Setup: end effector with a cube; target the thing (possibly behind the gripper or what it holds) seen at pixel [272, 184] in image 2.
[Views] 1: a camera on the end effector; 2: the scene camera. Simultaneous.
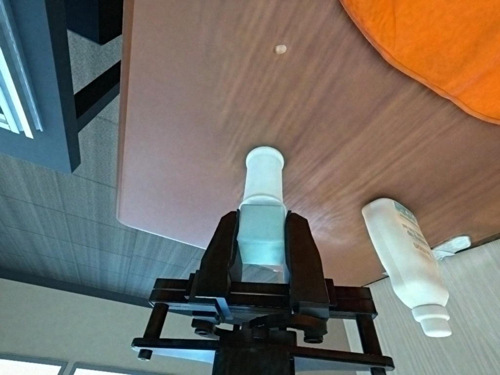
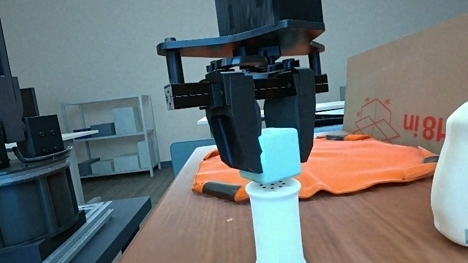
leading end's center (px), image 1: [262, 216]
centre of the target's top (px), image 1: [262, 213]
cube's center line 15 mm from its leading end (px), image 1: [261, 238]
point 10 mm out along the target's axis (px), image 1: [261, 226]
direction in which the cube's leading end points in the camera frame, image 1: [0.07, -0.72, 0.69]
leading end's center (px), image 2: [269, 176]
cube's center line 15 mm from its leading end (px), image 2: [266, 149]
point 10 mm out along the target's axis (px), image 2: [270, 166]
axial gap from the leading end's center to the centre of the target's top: 4.0 mm
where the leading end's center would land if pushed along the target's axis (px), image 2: [270, 183]
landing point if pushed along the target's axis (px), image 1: [262, 211]

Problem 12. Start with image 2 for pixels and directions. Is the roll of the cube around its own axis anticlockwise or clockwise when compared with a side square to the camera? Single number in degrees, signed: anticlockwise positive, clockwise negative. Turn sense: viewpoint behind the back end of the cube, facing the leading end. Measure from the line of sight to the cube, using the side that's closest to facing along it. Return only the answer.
34.5
